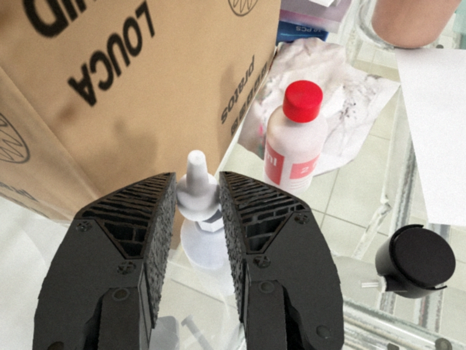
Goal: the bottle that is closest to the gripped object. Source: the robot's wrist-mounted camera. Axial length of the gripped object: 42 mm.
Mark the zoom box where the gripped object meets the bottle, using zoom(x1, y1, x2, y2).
zoom(150, 140, 260, 250)
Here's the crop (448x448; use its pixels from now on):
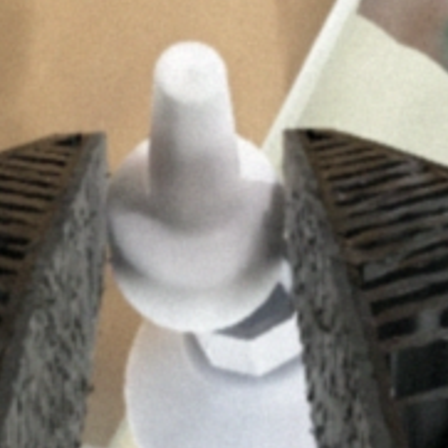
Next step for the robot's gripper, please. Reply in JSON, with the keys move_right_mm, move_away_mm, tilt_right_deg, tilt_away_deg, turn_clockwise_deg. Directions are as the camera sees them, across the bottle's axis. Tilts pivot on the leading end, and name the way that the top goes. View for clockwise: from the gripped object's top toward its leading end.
{"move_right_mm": 4.2, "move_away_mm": -2.6, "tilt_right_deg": -5, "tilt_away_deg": 5, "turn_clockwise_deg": 0}
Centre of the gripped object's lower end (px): [197, 253]
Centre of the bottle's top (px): [243, 281]
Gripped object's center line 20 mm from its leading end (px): [194, 178]
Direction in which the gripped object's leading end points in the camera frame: [-0.07, 0.45, 0.89]
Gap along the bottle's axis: 4.8 mm
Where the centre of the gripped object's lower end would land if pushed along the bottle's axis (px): [202, 271]
